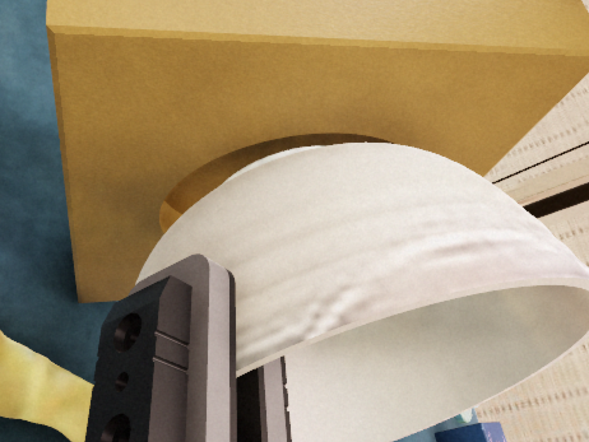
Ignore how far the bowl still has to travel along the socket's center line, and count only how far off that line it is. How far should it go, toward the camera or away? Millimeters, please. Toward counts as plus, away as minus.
-17.5 mm
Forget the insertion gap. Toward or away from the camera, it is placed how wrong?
Too much toward the camera
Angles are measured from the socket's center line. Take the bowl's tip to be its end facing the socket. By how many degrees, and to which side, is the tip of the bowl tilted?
8° to the left
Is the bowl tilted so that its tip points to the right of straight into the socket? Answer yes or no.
no
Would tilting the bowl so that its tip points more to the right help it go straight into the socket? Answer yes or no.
yes
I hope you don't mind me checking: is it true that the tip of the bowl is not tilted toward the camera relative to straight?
Yes
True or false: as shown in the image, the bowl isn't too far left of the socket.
False
